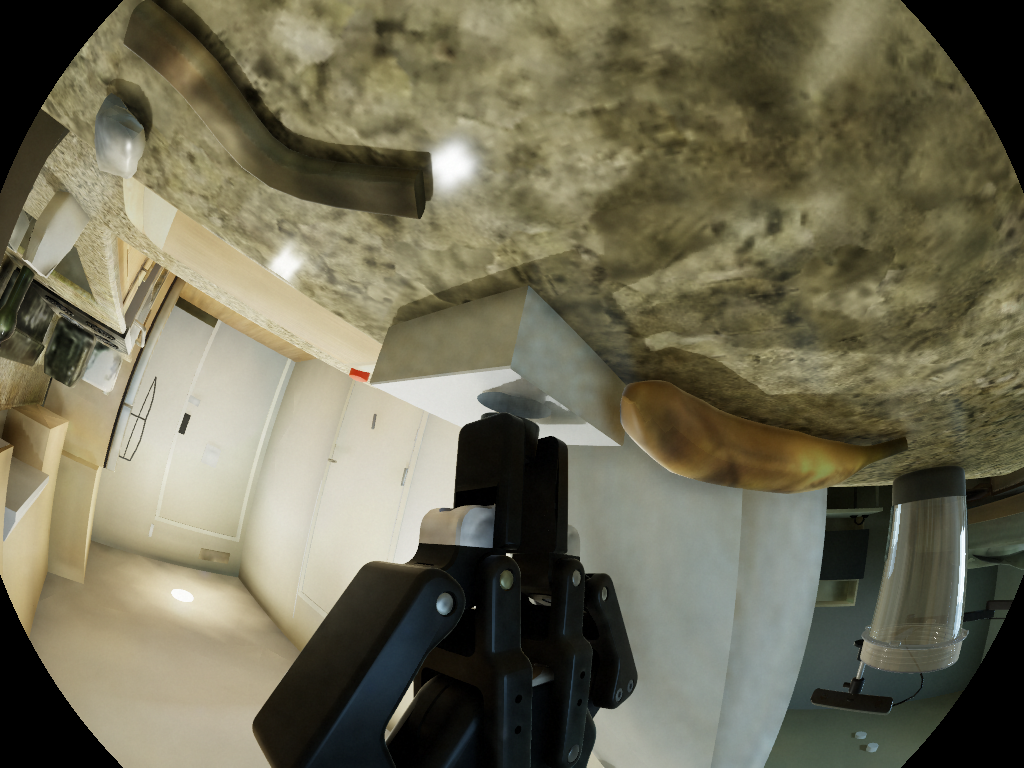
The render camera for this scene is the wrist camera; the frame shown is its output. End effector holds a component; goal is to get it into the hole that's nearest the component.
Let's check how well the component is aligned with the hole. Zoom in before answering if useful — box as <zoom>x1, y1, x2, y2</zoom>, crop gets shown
<zoom>450, 330, 590, 470</zoom>
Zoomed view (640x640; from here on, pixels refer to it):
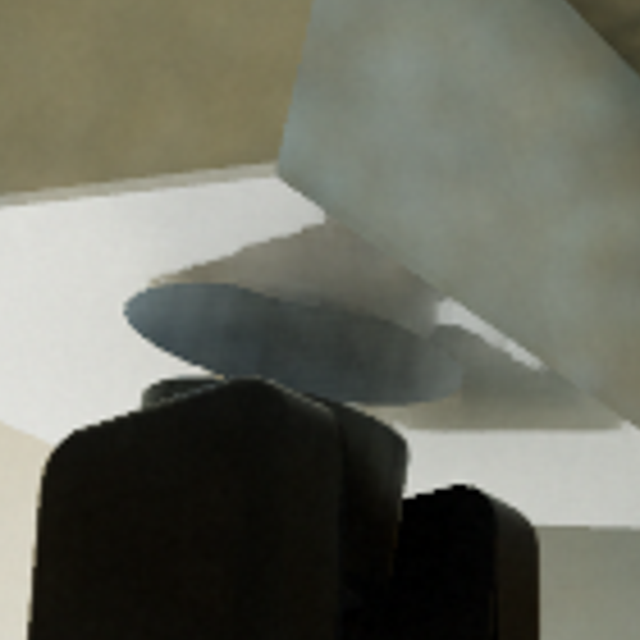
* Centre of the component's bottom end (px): (277, 420)
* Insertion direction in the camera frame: [0.20, -0.92, 0.34]
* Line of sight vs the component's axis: 76°
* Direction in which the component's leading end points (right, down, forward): [0.20, -0.92, 0.34]

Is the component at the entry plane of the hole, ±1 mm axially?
No
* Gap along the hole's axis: 3.3 mm
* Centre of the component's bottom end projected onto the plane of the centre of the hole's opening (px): (286, 378)

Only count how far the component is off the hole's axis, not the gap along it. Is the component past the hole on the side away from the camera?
Yes

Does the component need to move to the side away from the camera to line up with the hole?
No
